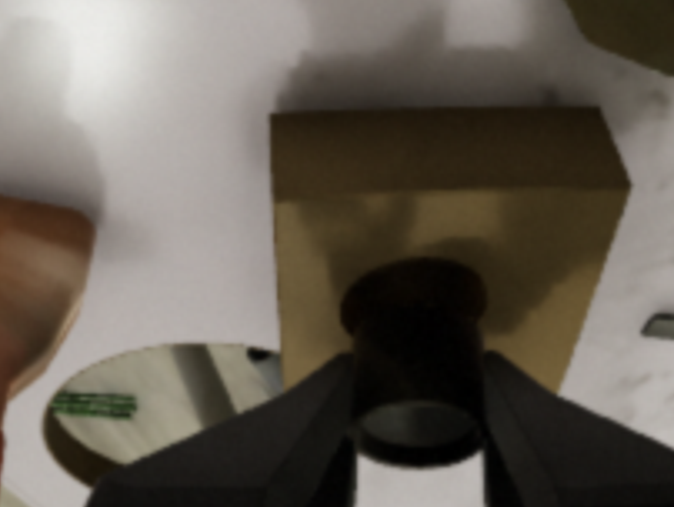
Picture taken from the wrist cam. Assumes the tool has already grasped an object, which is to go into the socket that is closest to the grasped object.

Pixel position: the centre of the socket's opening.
(414, 307)

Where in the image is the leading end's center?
(418, 344)

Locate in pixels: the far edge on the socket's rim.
(421, 350)

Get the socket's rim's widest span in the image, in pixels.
150 px

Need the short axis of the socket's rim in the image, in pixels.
92 px

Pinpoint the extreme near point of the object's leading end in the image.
(411, 303)

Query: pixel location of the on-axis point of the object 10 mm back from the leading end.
(418, 391)

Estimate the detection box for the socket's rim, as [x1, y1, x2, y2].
[339, 257, 488, 351]

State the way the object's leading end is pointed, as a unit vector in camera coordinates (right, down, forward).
[0.00, -0.81, 0.59]

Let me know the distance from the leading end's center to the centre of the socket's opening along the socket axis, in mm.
2.5 mm

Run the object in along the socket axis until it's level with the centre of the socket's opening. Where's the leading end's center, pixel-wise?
(416, 332)

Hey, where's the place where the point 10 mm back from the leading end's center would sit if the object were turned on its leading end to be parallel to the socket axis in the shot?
(426, 390)

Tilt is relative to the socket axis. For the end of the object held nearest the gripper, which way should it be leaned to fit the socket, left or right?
right

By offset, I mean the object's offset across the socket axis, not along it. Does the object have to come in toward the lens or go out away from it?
in

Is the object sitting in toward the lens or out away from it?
out
